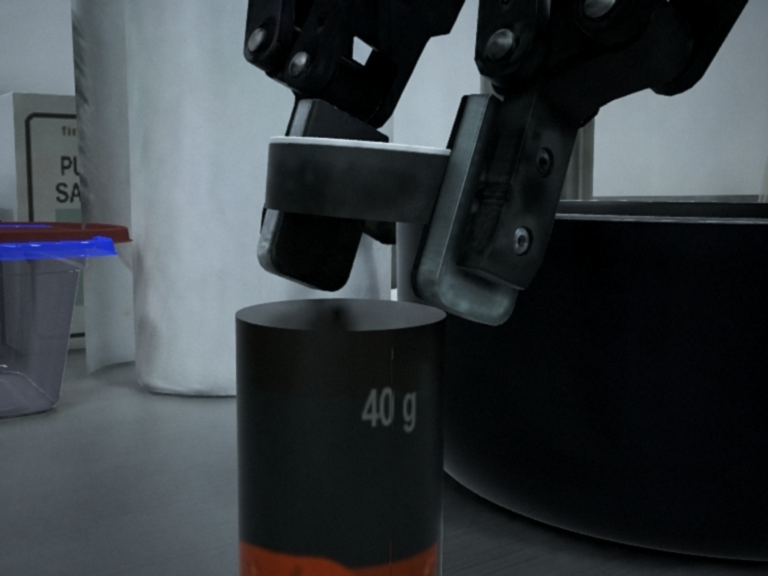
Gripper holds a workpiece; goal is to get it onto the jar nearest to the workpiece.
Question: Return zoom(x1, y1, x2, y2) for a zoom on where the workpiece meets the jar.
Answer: zoom(150, 0, 620, 470)
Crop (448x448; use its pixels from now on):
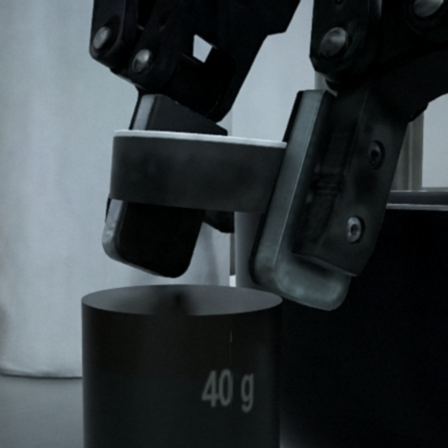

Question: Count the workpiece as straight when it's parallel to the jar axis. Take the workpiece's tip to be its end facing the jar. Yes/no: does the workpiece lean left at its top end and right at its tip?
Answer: no

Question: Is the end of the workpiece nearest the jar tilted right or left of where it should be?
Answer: left

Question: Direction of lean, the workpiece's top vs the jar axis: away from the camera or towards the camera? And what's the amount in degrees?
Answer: 0°

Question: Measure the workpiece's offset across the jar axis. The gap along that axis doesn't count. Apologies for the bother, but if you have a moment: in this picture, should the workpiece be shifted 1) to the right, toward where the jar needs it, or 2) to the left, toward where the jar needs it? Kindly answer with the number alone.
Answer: 2

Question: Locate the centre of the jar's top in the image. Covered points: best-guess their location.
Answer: x=182, y=297

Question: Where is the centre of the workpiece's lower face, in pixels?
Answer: x=211, y=205

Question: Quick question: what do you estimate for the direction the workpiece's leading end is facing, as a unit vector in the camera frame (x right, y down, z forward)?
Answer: [-0.08, 0.99, 0.11]

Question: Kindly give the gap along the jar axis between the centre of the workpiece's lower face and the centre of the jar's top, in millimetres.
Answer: 18

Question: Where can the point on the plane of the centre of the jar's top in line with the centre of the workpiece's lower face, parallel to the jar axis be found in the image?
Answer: x=211, y=297

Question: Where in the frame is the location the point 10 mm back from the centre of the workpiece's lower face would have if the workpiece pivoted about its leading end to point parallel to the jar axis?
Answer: x=211, y=155
